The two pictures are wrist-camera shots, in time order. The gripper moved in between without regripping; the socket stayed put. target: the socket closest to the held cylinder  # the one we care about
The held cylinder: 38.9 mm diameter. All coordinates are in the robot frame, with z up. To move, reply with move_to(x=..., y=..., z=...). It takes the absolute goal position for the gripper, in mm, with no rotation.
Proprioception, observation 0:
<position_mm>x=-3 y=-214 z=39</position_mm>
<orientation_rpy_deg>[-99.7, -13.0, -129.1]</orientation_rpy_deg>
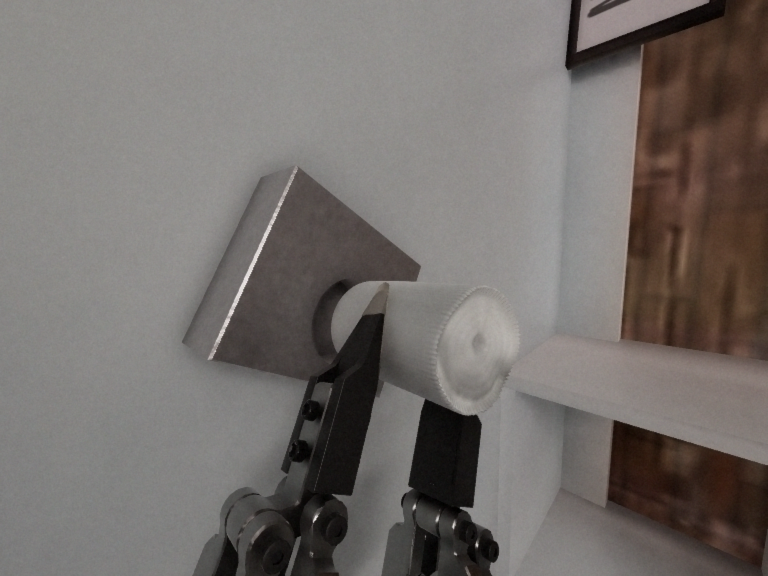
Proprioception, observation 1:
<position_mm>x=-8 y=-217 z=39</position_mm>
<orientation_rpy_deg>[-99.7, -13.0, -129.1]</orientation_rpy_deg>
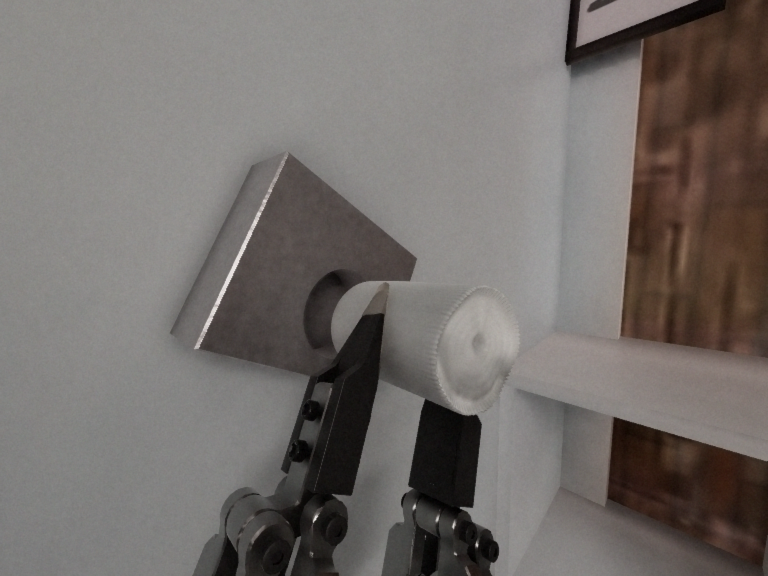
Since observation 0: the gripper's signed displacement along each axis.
x=-5 y=-3 z=0
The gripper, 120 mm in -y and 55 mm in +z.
move_to(x=-8, y=-337, z=94)
